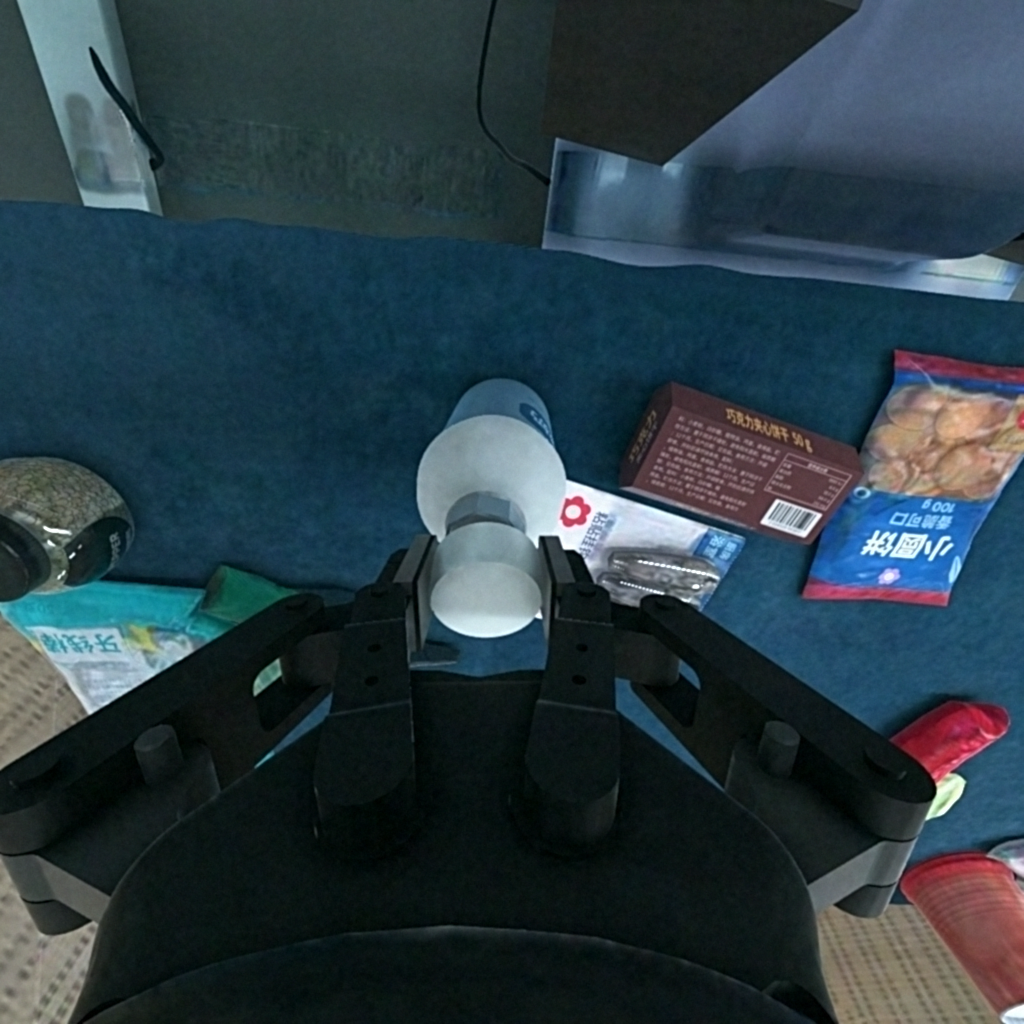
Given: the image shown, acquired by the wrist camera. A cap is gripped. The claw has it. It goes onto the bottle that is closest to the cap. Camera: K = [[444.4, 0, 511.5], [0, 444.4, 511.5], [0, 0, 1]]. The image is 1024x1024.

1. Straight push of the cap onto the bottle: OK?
No. Swing the cap's back end 5 degrees left and 8 degrees toward the camera, pivoting on its leading end. Shift the cap 2.3 mm left. Then slide it straight on.
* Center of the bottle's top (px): (482, 547)
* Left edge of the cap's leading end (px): (433, 559)
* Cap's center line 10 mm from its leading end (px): (486, 585)
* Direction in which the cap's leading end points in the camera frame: [-0.04, -0.60, 0.80]
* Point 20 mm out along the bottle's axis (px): (477, 581)
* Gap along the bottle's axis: 10.4 mm
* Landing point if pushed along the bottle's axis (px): (489, 547)
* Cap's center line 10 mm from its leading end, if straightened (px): (484, 581)
